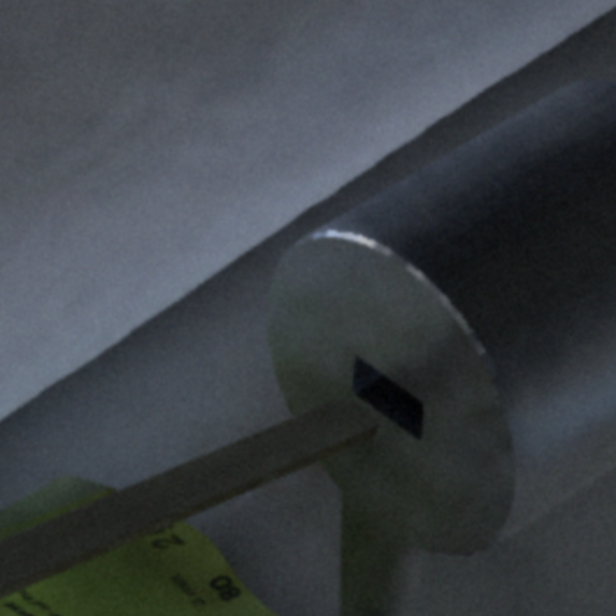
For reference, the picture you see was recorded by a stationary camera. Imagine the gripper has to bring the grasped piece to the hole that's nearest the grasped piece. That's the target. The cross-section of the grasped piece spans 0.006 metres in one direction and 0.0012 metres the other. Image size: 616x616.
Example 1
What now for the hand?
Tilt the grasped piece's back end 6 degrees toward the bottom of the picture and 10 degrees further from the camera, pivoting on its leading end. Shift the grasped piece 3 mm nearer to the camera. Then push it straight in.
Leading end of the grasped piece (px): (363, 414)
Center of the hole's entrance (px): (387, 397)
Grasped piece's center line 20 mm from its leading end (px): (225, 473)
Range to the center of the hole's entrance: 43.0 cm
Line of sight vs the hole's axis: 57 degrees
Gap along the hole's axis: 2 mm
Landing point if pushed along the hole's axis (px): (374, 407)
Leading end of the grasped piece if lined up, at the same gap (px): (376, 404)
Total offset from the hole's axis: 3 mm
